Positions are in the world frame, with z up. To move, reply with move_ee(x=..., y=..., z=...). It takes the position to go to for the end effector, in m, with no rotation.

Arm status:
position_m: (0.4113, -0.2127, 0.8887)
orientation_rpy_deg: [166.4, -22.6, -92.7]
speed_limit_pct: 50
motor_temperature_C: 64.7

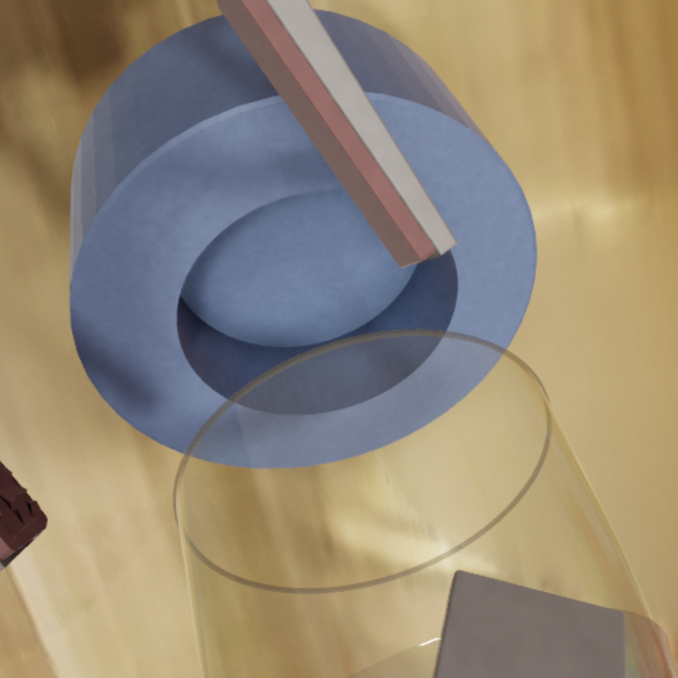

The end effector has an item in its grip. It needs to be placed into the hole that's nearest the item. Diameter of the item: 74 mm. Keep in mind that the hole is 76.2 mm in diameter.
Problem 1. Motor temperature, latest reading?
64.7 C
